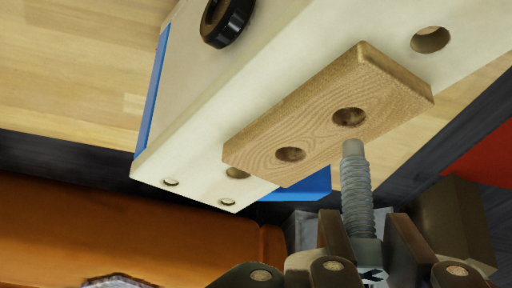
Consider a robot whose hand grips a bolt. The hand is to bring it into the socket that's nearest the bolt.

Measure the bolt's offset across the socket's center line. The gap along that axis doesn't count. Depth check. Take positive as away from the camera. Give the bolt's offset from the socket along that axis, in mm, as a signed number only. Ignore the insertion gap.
+1.8
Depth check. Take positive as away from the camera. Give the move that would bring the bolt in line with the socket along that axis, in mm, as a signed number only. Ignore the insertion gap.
-1.8
